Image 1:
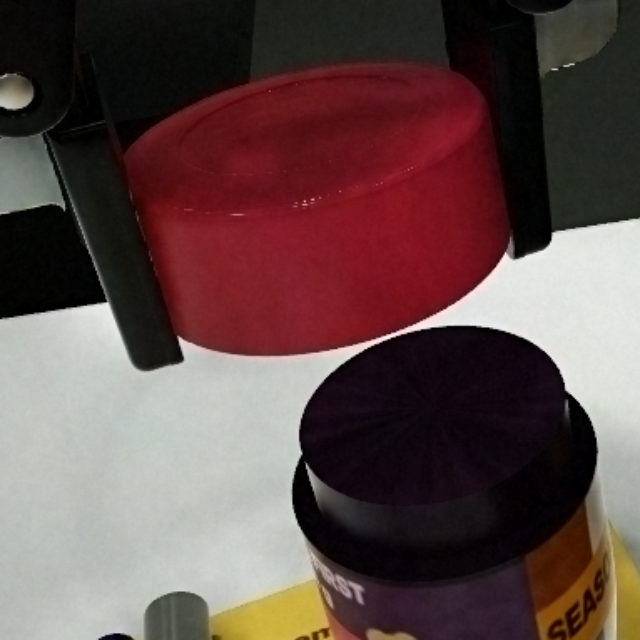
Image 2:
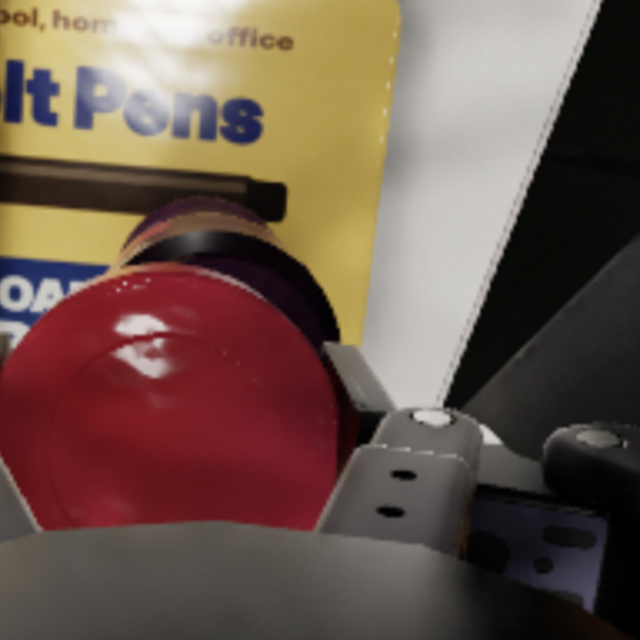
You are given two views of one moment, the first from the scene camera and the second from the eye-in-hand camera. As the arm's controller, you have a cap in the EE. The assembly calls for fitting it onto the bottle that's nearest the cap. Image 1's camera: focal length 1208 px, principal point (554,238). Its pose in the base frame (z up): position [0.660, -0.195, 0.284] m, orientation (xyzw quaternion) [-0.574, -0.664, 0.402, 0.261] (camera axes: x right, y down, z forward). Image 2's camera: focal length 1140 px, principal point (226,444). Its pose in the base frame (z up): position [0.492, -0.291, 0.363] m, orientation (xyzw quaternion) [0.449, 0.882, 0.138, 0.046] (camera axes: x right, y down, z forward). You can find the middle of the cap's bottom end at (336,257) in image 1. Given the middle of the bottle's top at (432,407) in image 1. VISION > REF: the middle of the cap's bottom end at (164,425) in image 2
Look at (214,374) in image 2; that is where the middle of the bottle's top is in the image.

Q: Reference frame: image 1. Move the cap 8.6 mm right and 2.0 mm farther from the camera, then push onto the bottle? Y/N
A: No. Swing the cap's rear end 5° closer to the camera, pivoting on its leading end. Then make that move, and push it straight on.
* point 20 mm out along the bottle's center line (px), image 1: (409,304)
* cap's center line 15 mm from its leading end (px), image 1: (311,160)
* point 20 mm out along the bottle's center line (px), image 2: (218,402)
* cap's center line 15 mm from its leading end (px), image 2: (165,444)
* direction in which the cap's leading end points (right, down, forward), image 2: [-0.06, -0.20, 0.98]
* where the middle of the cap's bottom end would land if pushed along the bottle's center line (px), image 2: (166,377)
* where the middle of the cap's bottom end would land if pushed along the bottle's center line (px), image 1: (380,429)
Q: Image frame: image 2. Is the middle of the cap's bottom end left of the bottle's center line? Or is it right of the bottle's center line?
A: left
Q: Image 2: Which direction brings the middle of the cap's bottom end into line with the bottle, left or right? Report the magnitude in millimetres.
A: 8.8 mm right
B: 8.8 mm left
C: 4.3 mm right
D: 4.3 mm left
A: A
